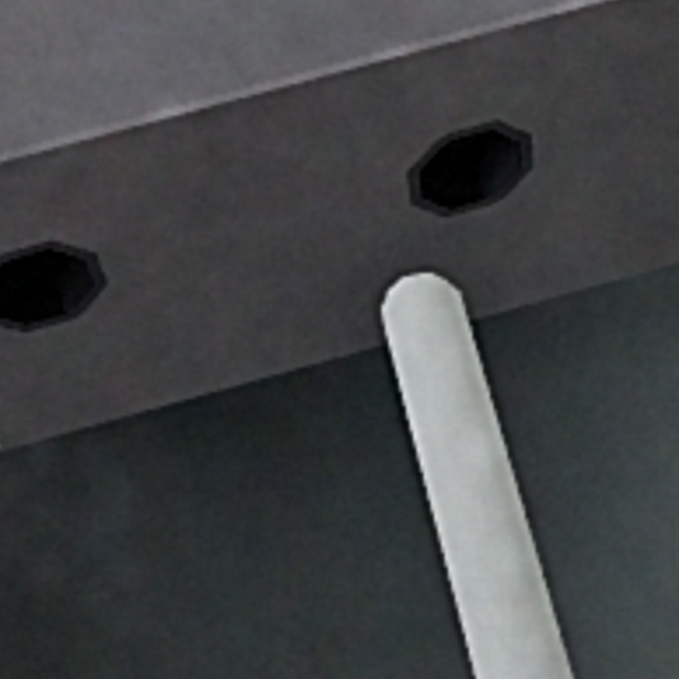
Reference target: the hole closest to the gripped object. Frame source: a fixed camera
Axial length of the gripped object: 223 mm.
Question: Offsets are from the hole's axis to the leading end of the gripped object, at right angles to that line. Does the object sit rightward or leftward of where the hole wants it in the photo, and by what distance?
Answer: Leftward, 7.4 mm
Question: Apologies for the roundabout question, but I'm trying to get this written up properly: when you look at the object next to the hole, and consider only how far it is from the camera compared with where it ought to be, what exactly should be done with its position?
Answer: Move it farther from the camera
